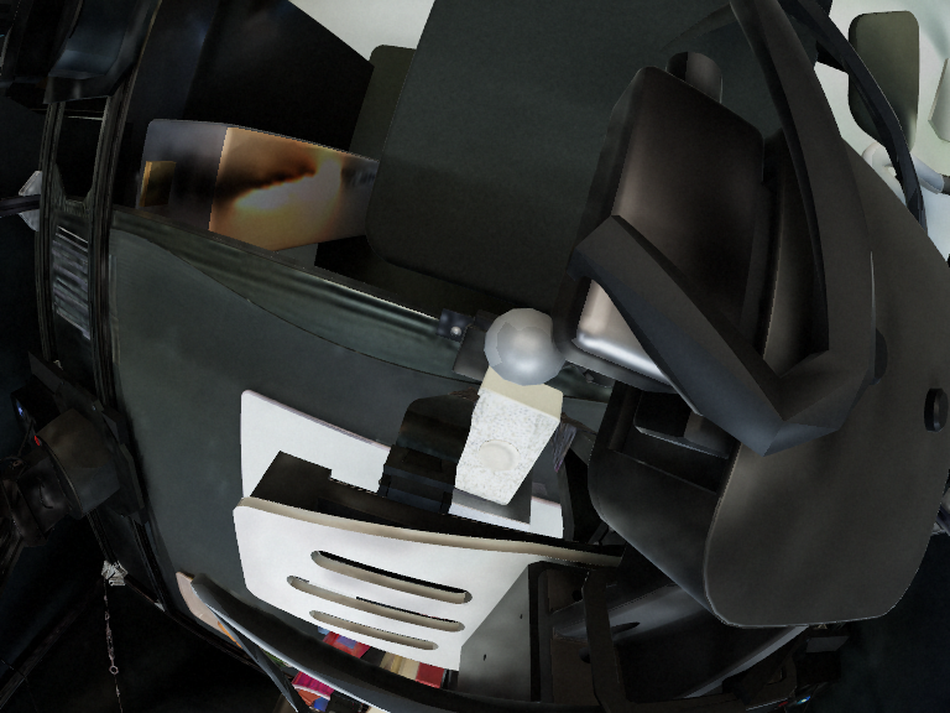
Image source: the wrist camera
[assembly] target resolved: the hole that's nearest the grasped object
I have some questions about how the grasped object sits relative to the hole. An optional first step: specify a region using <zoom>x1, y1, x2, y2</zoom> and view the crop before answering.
<zoom>390, 340, 620, 570</zoom>
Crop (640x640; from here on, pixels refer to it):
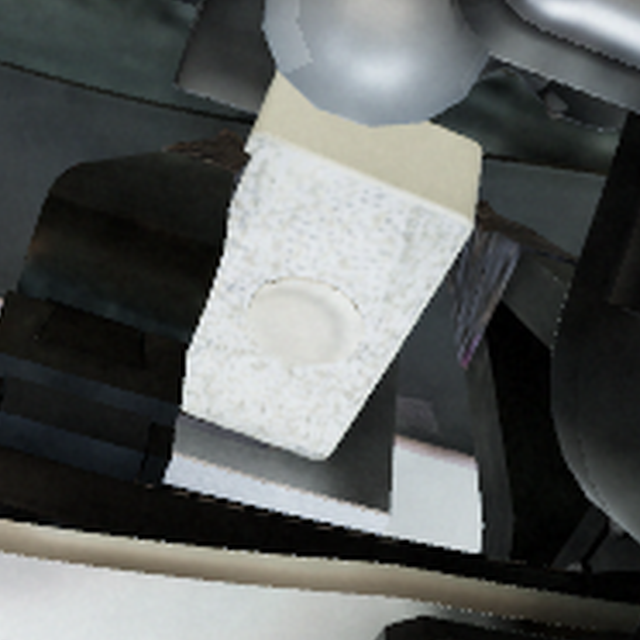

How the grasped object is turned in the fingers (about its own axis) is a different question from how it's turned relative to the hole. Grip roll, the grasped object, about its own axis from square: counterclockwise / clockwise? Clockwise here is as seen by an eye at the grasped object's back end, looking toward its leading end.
Clockwise

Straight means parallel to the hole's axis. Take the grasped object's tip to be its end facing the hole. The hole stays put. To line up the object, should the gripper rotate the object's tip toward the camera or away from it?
Rotate the tip 12° toward the camera.

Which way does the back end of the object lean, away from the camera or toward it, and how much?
Toward the camera, 12 degrees.

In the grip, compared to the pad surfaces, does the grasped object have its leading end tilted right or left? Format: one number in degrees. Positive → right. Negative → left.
2

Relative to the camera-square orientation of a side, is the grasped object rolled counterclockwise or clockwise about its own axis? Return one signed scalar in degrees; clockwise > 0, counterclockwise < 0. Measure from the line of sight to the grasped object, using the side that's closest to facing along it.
-5
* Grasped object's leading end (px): [252, 394]
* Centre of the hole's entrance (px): [193, 387]
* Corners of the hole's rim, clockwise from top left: [115, 323], [294, 378], [280, 454], [84, 393]
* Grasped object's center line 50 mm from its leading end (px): [330, 219]
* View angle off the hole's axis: 52°
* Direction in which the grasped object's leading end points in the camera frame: [-0.26, 0.80, 0.55]
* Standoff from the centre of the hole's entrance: 4.0 mm
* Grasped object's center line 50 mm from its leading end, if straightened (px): [326, 183]
